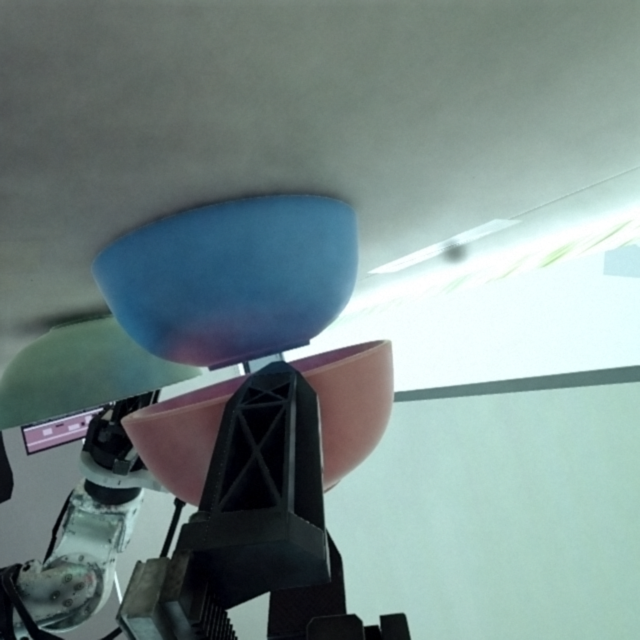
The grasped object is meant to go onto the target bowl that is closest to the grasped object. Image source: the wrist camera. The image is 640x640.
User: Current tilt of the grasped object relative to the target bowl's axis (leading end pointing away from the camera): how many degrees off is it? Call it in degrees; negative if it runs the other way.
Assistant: -1
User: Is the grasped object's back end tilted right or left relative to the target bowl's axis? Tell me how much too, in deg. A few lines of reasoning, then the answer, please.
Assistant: Leading end at (263, 374)
10 mm back along its center line: (268, 393)
If it were straight, that would be at (267, 393)
The difference has a component of 0.4 px right
At about 2.01 px/mm, that's 0.4 / 2.01 = 0.2 mm
Its back end leans asin(0.2 / 10) = 1° that way, so its leading end points left
=> right, 1°
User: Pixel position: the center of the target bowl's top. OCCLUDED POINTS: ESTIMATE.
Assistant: (261, 358)
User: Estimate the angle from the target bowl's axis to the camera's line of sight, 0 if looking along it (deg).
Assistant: 90°
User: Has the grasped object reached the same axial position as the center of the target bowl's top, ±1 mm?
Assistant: no
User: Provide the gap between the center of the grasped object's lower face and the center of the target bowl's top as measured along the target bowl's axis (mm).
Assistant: 8.2 mm
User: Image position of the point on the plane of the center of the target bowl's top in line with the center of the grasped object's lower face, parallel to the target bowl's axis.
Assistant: (259, 358)
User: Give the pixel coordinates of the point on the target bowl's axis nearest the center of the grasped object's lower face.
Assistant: (265, 373)
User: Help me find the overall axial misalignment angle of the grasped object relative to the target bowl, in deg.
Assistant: 2°
